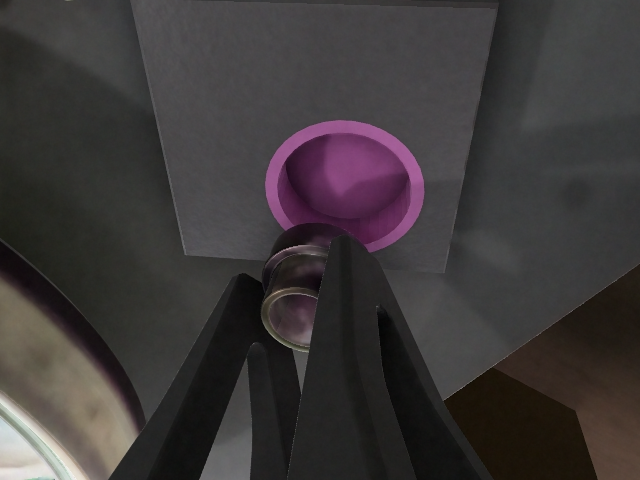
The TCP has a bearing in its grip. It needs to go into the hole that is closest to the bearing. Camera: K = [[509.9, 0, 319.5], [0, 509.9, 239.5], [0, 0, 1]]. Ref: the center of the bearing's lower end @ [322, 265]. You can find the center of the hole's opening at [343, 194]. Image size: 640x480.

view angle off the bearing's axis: 40°
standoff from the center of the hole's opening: 5.4 mm
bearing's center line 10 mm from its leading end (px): [312, 292]
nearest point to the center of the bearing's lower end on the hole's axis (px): [341, 208]
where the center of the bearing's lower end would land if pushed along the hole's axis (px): [324, 250]
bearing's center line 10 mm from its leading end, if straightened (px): [317, 295]
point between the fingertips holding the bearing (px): [303, 267]
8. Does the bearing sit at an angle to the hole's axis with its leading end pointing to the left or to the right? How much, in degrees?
6° right
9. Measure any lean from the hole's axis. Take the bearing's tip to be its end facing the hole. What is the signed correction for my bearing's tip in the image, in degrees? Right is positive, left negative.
-6°
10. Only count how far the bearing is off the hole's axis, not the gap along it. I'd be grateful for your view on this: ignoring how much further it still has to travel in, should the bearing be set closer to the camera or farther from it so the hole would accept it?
closer
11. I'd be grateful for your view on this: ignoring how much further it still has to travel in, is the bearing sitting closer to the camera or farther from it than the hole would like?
farther
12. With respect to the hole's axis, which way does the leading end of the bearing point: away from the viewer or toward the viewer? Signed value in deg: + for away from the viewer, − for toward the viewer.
2
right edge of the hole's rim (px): [410, 203]
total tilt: 6°
